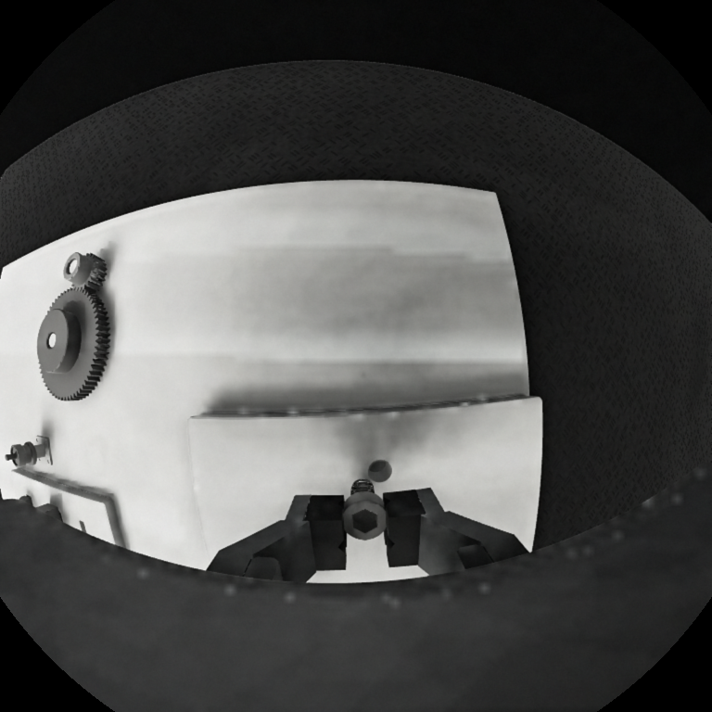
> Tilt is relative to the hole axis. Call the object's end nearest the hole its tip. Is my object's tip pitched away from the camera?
Yes.
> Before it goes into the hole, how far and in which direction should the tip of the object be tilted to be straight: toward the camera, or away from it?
2° toward the camera
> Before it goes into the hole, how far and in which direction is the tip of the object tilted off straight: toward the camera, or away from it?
2° away from the camera
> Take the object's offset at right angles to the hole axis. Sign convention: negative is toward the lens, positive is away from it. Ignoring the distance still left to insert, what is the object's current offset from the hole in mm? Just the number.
2.7
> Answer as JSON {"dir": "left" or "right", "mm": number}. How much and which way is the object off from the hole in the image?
{"dir": "left", "mm": 8.5}
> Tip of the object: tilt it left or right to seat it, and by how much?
Left by 3°
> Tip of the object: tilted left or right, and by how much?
Right by 3°
